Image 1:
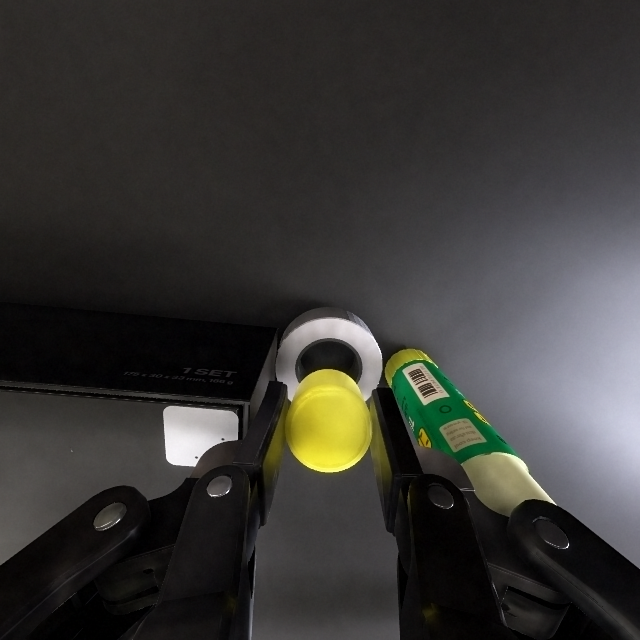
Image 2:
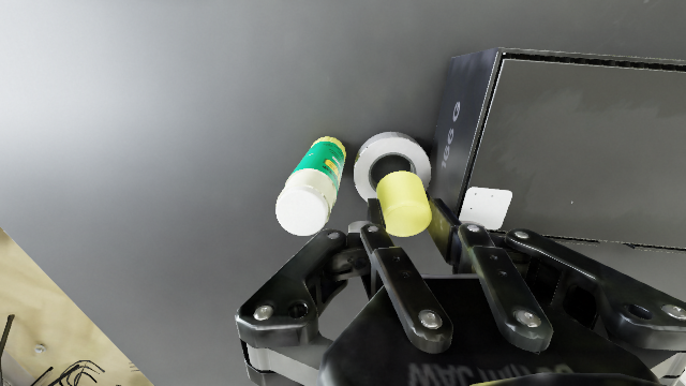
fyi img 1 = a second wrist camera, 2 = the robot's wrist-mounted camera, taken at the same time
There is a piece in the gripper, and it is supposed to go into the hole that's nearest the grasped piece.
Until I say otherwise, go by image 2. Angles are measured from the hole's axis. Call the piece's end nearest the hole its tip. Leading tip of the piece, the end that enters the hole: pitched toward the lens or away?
Toward the lens

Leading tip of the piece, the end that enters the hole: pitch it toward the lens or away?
Away

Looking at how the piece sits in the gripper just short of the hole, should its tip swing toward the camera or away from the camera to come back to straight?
Its tip should swing 17° away from the camera.

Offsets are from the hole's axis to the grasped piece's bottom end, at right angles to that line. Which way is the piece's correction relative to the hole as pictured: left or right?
Left

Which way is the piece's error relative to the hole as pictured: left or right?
Right
